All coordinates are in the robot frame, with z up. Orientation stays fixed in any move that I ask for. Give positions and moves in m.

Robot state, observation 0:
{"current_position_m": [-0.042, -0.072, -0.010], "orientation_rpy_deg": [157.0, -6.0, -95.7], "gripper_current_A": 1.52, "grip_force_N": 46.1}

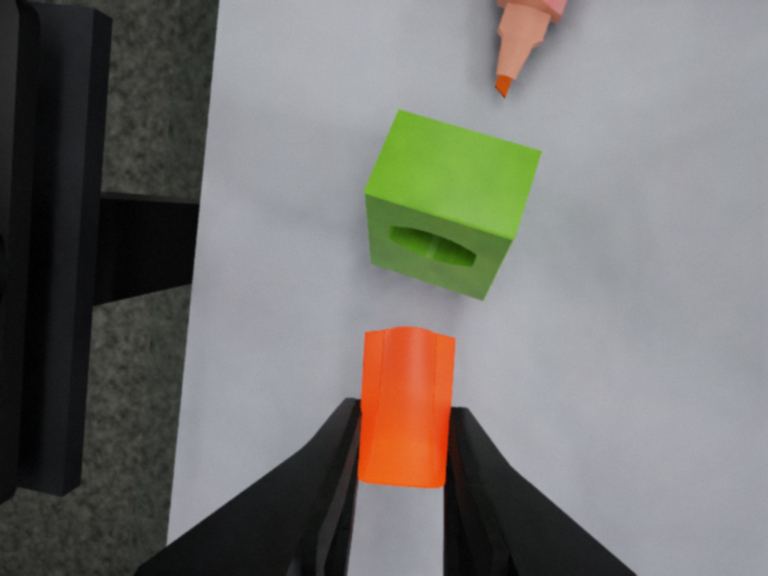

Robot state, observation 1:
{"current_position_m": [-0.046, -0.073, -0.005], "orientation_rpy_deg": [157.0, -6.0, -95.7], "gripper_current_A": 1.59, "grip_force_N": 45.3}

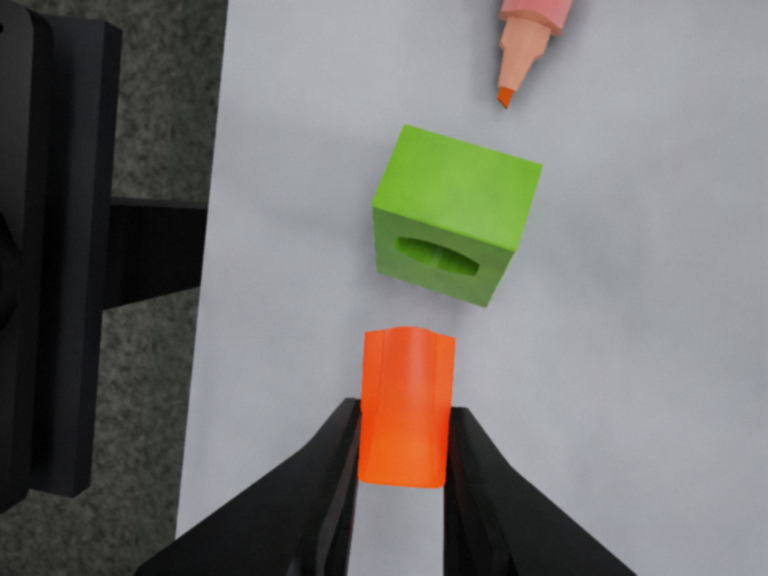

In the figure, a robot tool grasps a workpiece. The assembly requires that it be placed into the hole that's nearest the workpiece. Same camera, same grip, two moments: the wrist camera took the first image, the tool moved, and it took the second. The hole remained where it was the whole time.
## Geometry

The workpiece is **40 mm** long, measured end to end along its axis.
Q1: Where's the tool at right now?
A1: [-0.046, -0.073, -0.005]

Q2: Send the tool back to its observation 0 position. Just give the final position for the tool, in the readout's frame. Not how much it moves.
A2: [-0.042, -0.072, -0.010]
